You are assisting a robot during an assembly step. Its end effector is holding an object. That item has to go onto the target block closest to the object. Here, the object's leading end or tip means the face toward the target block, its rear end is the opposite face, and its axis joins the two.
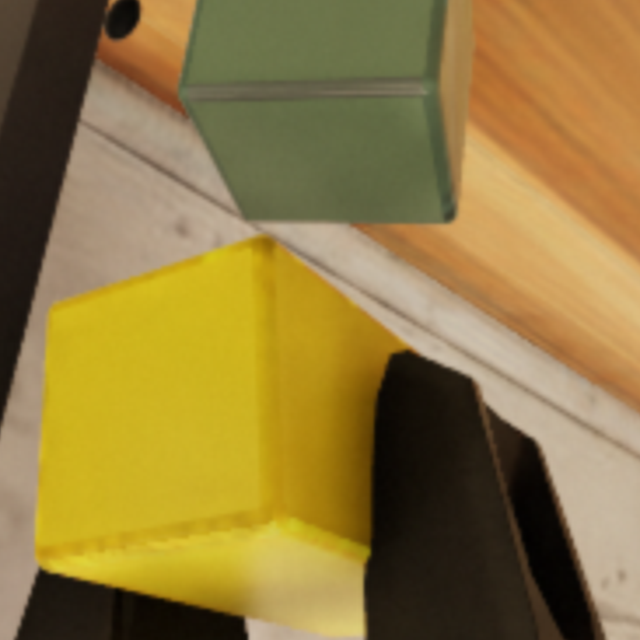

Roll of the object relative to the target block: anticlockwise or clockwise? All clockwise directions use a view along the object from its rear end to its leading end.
Anticlockwise
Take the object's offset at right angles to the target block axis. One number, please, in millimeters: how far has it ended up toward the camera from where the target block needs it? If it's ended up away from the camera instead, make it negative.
-12.3 mm
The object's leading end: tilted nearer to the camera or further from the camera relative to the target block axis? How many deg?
Further, 3 degrees
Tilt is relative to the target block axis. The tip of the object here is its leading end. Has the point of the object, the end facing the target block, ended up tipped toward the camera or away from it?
Away from it
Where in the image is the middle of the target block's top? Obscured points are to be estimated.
(323, 166)
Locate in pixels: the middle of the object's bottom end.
(300, 361)
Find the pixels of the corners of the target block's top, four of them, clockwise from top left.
(170, 93), (439, 88), (456, 229), (237, 225)
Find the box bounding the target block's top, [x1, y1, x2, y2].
[170, 88, 456, 229]
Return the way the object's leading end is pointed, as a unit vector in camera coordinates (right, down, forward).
[-0.01, -0.91, 0.41]
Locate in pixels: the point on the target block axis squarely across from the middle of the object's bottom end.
(300, 322)
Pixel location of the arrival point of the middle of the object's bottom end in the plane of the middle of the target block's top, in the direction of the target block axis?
(321, 216)
